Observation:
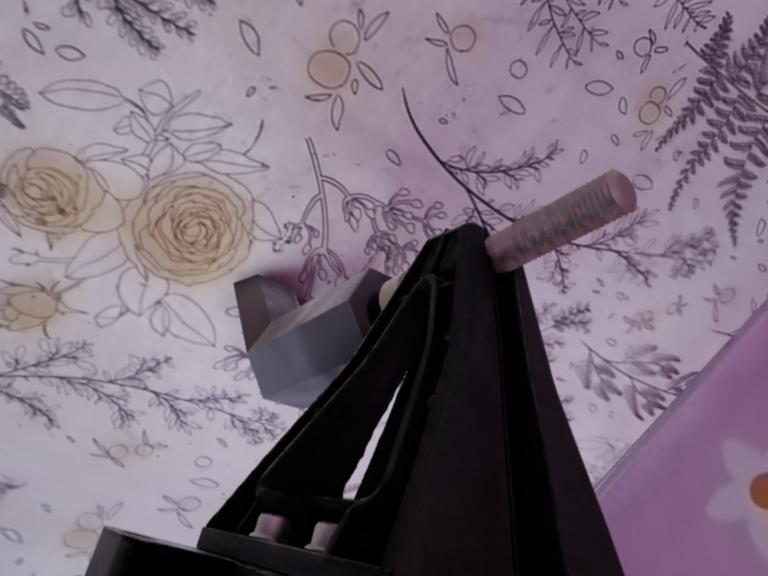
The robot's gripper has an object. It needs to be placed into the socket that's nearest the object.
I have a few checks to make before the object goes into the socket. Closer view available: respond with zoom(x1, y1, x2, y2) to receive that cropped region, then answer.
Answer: zoom(260, 80, 590, 410)
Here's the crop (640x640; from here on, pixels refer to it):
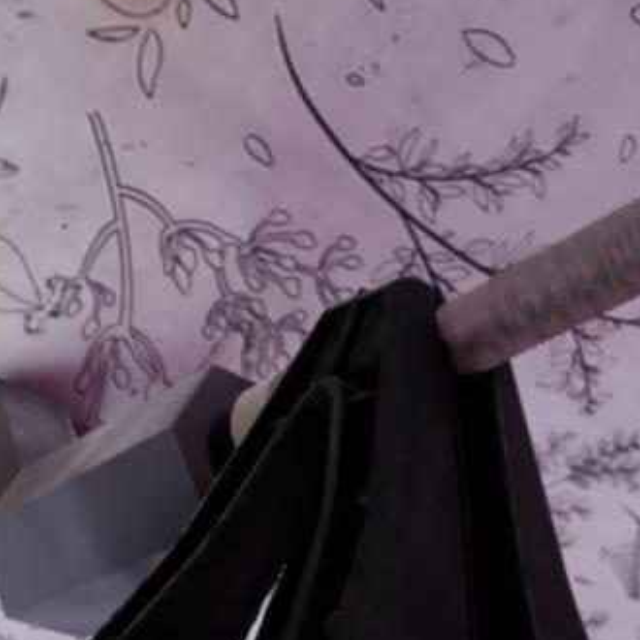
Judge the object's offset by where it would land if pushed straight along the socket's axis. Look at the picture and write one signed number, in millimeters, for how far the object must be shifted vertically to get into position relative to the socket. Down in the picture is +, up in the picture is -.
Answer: +1.5 mm
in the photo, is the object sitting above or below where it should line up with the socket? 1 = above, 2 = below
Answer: 1
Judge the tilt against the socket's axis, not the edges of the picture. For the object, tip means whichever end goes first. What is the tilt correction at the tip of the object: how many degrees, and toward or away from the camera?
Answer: 5° toward the camera
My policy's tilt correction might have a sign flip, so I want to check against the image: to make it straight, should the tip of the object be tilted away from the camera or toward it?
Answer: The tip should be tilted toward the camera.
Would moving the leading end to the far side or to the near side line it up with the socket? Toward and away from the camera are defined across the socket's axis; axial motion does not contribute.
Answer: Far side
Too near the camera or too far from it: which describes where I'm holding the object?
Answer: Too near the camera.
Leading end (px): [270, 438]
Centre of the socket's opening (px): [252, 460]
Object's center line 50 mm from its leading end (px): [593, 270]
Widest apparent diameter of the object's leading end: 107 px
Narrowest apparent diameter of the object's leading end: 76 px
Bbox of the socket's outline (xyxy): [207, 404, 294, 517]
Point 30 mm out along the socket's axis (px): [429, 377]
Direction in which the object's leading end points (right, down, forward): [-0.60, 0.34, 0.72]
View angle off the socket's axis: 48 deg
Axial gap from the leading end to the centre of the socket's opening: 8.2 mm
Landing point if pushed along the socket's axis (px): [226, 459]
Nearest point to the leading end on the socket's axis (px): [296, 439]
